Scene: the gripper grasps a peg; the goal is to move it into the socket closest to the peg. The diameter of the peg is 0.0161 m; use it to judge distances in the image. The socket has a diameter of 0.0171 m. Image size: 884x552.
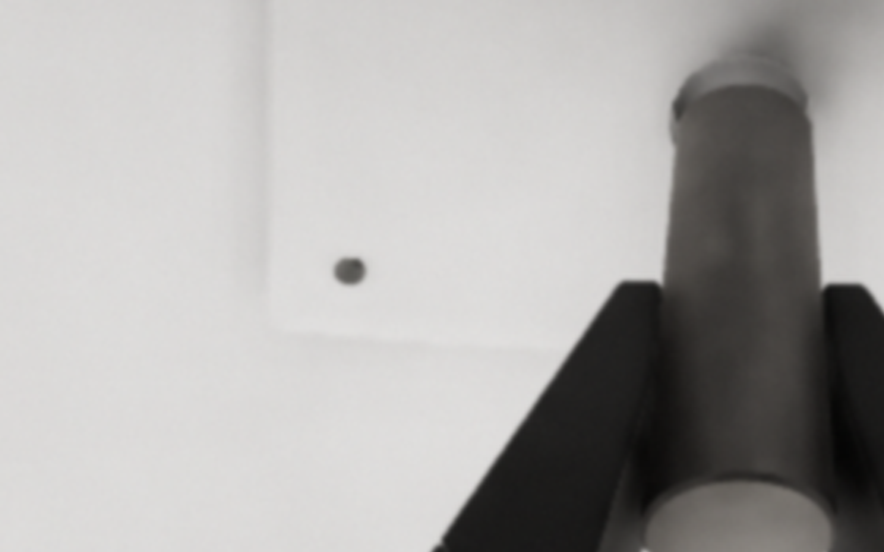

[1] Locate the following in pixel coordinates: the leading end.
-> (744, 135)

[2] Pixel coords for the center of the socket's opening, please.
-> (742, 123)

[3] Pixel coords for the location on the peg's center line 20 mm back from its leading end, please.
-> (742, 263)

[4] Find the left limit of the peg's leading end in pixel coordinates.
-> (676, 137)

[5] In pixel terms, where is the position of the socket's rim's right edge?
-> (813, 117)

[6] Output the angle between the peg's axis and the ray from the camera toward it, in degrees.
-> 41

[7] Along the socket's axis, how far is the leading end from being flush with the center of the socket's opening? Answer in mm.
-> 3 mm

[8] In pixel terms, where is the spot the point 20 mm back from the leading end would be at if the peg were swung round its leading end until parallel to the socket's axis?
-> (749, 217)

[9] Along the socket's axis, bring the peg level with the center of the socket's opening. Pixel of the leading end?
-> (743, 123)

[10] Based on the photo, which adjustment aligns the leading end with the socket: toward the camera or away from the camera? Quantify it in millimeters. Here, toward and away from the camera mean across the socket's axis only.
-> 0 mm

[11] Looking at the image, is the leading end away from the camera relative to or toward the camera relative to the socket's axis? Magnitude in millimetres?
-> 0 mm

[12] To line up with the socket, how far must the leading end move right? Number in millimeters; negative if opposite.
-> 0

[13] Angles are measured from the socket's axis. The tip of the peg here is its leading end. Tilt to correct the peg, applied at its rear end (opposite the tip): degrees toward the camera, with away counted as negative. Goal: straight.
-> 17°
